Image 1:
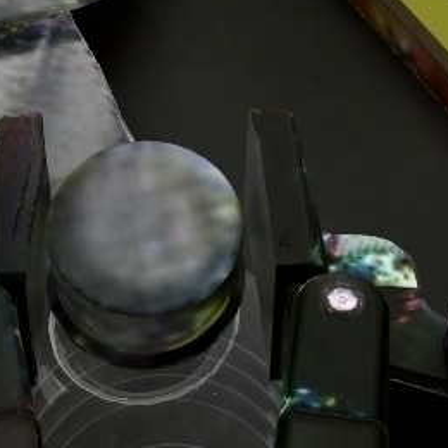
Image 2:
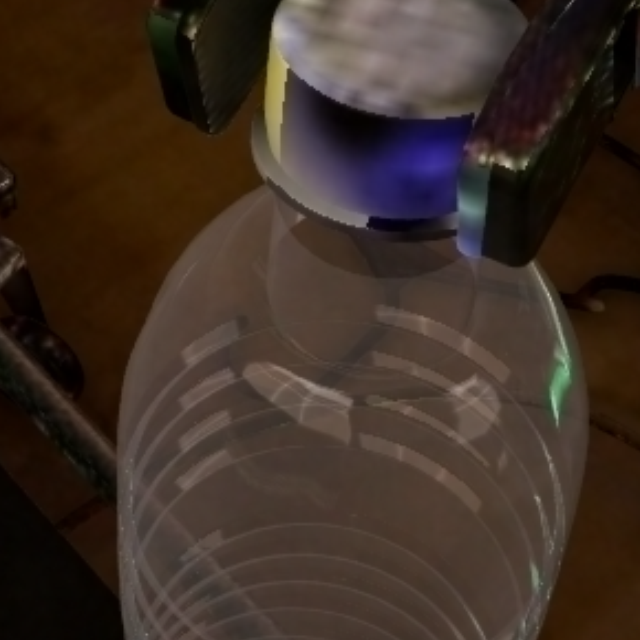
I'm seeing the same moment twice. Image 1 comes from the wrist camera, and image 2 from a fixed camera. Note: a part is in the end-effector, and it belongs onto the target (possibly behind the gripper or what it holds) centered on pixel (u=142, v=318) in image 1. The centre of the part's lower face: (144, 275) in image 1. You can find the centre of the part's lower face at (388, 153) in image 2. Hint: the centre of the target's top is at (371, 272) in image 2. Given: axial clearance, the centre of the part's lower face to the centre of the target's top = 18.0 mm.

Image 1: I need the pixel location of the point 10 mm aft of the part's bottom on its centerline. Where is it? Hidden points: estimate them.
(144, 247)

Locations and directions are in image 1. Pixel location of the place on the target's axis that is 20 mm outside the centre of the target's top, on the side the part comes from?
(133, 250)

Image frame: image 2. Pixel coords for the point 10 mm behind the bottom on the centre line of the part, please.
(398, 86)

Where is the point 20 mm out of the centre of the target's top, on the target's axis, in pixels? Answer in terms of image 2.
(387, 168)

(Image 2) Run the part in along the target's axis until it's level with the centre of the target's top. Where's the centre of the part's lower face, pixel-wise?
(374, 247)

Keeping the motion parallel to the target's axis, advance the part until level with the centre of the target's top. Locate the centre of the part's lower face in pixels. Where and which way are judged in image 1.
(152, 335)

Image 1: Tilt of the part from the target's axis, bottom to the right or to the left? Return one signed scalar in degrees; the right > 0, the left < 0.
-3

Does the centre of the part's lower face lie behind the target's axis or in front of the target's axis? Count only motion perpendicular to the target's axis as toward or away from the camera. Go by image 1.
in front

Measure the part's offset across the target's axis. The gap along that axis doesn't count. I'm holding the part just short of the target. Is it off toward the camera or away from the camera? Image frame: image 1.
It's off toward the camera.

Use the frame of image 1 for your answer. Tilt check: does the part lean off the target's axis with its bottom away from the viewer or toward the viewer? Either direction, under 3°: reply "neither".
away

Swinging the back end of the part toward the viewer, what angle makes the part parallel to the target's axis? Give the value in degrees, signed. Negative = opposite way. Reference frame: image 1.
-10
